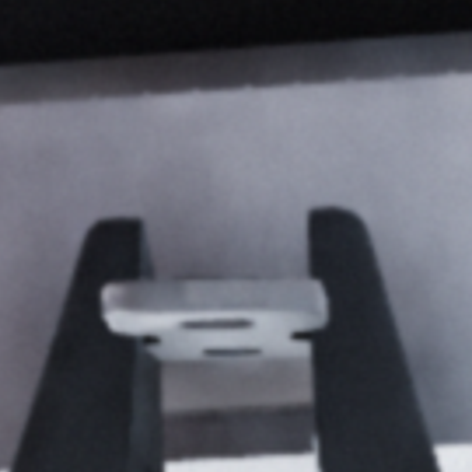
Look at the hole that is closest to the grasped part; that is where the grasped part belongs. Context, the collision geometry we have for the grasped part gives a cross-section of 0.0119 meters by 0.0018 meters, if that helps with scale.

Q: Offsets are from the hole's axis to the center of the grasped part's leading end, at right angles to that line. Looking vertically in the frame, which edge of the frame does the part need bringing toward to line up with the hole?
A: The bottom edge
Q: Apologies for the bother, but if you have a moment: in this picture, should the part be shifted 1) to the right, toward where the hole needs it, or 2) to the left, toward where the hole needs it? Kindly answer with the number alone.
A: 2
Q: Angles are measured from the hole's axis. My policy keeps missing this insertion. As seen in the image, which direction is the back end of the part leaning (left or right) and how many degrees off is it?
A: Right, 7.7 degrees
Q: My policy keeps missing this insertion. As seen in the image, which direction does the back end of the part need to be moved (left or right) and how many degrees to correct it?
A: Left, 7.7 degrees
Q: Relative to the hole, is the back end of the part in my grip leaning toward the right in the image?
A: Yes
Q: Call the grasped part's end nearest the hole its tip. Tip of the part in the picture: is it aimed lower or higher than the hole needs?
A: higher
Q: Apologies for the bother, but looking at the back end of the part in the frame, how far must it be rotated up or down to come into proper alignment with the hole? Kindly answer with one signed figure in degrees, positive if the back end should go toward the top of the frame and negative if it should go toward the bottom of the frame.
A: +9.8°
